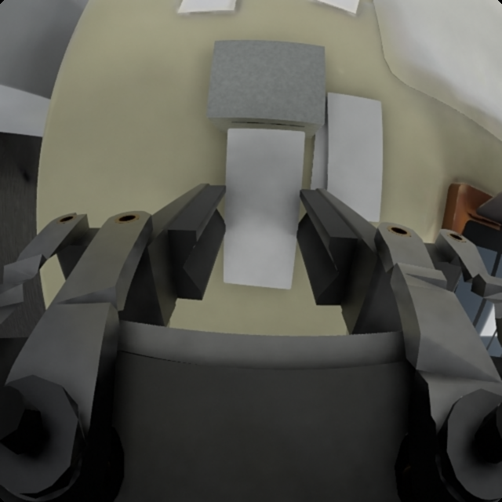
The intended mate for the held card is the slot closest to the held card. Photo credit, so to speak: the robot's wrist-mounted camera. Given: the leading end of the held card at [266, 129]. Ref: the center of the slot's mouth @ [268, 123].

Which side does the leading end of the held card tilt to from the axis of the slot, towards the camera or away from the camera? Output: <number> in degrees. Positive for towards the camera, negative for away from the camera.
3
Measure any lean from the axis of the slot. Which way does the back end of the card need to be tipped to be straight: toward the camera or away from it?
The back end needs to be tipped toward the camera.
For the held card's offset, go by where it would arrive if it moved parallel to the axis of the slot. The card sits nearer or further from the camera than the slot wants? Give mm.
Nearer, 7 mm.
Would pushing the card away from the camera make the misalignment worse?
No
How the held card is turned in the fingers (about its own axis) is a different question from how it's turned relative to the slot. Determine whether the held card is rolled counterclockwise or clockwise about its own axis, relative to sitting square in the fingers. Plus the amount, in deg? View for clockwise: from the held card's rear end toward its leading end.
counterclockwise, 6°
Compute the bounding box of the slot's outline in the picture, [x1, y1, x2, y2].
[230, 121, 305, 127]
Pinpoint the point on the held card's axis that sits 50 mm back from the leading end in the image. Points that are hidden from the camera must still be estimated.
[259, 238]
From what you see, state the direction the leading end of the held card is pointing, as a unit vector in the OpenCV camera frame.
[0.05, -0.95, -0.31]
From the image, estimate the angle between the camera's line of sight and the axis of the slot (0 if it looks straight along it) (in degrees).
75°
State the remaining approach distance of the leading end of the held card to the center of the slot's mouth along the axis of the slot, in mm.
5 mm
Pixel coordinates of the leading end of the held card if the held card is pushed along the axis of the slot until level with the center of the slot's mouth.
[266, 119]
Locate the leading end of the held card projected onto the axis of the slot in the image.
[267, 133]
